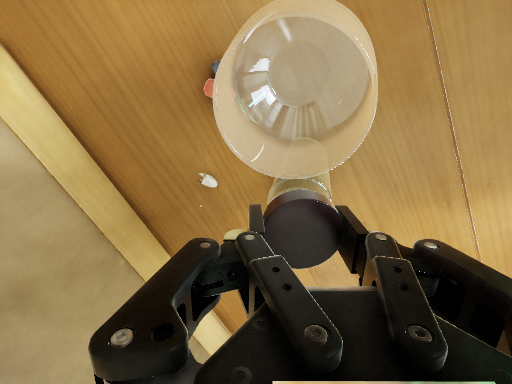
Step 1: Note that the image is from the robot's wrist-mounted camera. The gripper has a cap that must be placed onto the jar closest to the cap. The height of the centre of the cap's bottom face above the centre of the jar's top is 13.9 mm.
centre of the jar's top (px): [298, 214]
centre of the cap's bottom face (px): [298, 224]
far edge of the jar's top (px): [296, 239]
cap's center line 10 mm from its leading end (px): [301, 234]
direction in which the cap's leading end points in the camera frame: [-0.03, -0.42, 0.91]
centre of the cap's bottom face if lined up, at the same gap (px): [297, 228]
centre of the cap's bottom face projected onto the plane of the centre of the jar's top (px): [299, 211]
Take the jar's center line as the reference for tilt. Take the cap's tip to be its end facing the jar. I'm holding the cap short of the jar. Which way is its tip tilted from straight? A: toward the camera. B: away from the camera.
B
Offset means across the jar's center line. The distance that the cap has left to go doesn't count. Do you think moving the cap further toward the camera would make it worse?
Yes
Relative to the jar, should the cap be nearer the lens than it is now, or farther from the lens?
Farther
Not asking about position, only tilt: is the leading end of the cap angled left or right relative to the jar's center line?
left
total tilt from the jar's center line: 12°
